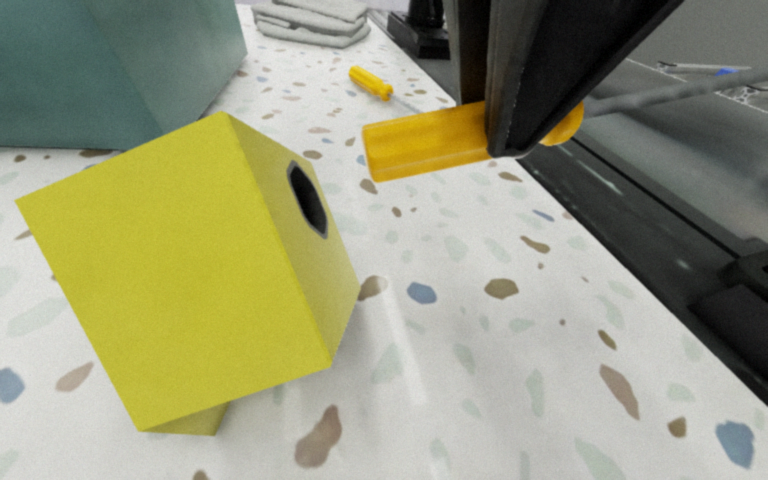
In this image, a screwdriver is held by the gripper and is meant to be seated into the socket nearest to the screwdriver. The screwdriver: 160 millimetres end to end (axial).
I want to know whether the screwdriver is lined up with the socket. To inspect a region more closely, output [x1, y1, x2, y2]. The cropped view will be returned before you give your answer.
[240, 30, 510, 300]
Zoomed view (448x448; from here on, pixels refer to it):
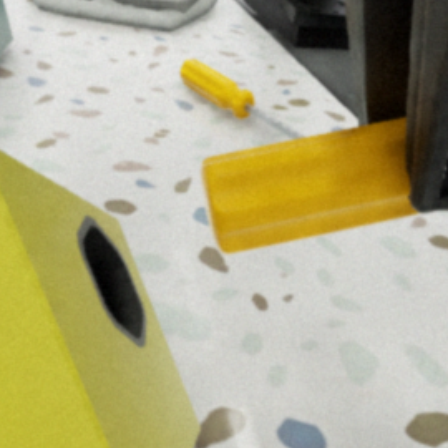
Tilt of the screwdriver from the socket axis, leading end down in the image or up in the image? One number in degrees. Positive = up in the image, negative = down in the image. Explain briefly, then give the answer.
Leading end at [207, 209]
30 mm back along its center line: [359, 178]
If it were straight, that would be at [359, 149]
The difference has a component of 27.6 px down in the image
At about 5.61 px/mm, that's 27.6 / 5.61 = 4.9 mm
Its tail end leans asin(4.9 / 30) = 9° that way, so its leading end points up in the image
Answer: 9
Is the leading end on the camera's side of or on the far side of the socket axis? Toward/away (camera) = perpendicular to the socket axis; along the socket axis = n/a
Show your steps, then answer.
Leading end at [207, 209], socket at [116, 282]
Gap along the axis ≈ 20.3 mm
Pushed straight in, it lands at [108, 248]
Its miss has a component of 7.0 px away from the camera
Scale that way ≈ 1.48 px/mm
Offset = 7.0 / 1.48 = 4.7 mm
Answer: Far side
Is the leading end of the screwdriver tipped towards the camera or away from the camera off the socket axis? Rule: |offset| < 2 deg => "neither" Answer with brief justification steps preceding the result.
If it were straight, the screwdriver would be seen about 89° from end-on
It's seen about 93° from end-on
Its tail end leans 93 - 89 = 4° away from the camera, so its leading end points towards the camera
Answer: Towards
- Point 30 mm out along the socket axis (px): [269, 223]
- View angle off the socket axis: 74 deg
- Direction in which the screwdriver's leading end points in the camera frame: [-0.97, 0.22, -0.06]
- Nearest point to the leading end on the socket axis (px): [219, 243]
